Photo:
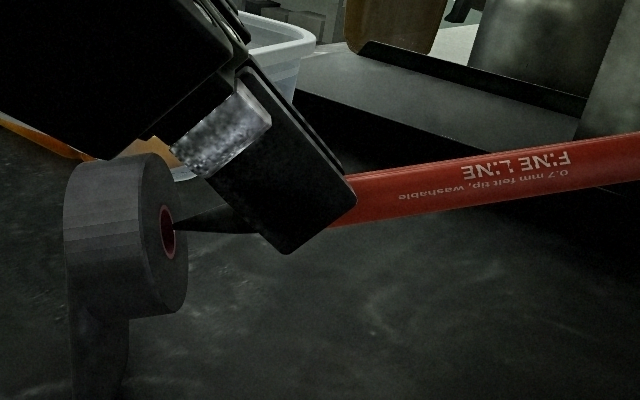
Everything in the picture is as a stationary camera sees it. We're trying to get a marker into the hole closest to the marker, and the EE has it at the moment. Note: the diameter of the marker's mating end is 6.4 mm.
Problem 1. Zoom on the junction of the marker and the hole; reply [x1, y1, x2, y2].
[140, 160, 250, 270]
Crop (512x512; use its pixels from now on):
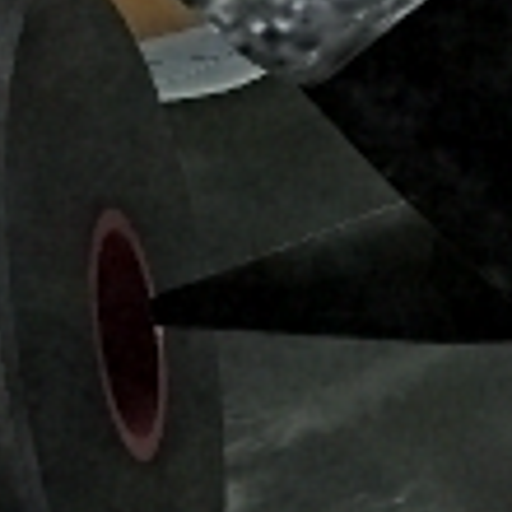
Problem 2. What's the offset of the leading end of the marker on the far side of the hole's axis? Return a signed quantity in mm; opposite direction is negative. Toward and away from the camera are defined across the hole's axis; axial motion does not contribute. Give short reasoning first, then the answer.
Leading end at (148, 312), hole at (129, 334)
Gap along the axis ≈ 2.0 mm
Pushed straight in, it lands at (109, 318)
Its miss has a component of 17.5 px toward the camera
Scale that way ≈ 5.23 px/mm
Offset = 17.5 / 5.23 = 3.3 mm
So: -3.3
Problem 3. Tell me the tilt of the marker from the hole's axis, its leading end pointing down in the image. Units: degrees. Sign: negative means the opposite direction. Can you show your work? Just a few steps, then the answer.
Leading end at (148, 312)
10 mm back along its center line: (346, 282)
If it were straight, that would be at (344, 284)
The difference has a component of 1.9 px up in the image
At about 19.69 px/mm, that's 1.9 / 19.69 = 0.1 mm
Its back end leans asin(0.1 / 10) = 1° that way, so its leading end points down in the image
So: +1
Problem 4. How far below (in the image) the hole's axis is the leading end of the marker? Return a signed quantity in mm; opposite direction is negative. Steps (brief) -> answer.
Leading end at (148, 312), hole at (129, 334)
Gap along the axis ≈ 2.0 mm
Pushed straight in, it lands at (109, 318)
Its miss has a component of 18.5 px up in the image
Scale that way ≈ 19.51 px/mm
Offset = 18.5 / 19.51 = 0.9 mm
So: -0.9
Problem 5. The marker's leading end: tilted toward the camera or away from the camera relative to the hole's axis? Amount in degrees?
toward, 3°
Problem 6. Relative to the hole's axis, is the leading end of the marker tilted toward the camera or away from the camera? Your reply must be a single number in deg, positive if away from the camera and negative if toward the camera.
-3
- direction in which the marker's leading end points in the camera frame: [-0.99, 0.15, -0.07]
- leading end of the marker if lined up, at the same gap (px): (167, 328)
